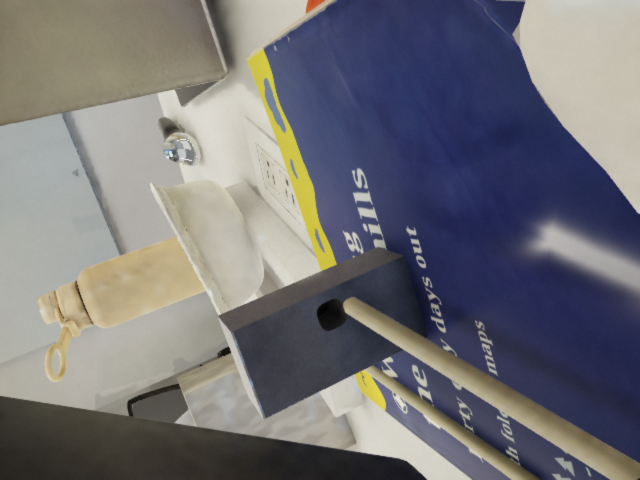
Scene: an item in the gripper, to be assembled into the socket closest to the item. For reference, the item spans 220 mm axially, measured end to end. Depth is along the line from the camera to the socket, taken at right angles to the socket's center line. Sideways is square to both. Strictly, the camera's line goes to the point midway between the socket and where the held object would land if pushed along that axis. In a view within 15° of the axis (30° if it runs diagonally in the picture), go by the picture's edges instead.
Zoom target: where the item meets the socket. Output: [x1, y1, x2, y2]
[300, 250, 400, 350]
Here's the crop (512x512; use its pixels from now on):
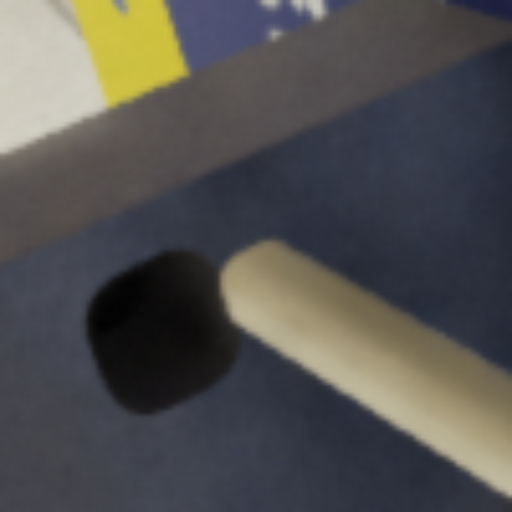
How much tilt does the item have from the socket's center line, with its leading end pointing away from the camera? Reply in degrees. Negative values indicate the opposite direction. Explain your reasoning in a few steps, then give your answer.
If it were straight, the item would be seen about 28° from end-on
It's seen about 33° from end-on
Its tail end leans 33 - 28 = 5° away from the camera, so its leading end points toward the camera
Final answer: -5
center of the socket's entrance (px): (163, 331)
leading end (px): (258, 282)
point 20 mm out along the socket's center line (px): (292, 412)
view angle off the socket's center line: 26°
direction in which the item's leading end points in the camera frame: [-0.43, -0.19, 0.88]
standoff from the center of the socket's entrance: 8.2 mm
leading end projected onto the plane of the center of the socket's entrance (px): (207, 254)
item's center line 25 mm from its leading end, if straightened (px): (443, 383)
